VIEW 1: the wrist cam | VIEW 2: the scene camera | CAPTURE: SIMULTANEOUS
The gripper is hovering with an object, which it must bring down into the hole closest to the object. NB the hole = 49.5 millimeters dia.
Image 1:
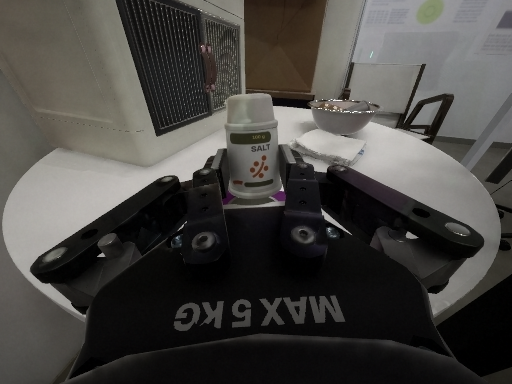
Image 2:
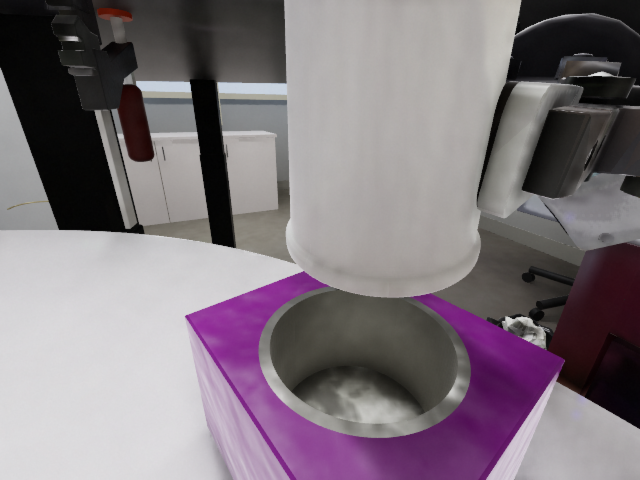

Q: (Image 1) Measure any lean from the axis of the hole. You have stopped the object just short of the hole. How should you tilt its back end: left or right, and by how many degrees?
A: Right, 4°
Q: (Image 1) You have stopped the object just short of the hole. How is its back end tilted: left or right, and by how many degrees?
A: Left, 4°
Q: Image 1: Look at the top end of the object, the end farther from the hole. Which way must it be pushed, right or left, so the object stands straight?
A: Right
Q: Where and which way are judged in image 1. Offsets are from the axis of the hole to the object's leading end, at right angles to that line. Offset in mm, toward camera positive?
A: 4.3 mm
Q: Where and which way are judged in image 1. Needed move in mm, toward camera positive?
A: -4.3 mm
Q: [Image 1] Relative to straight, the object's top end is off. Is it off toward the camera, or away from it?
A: away
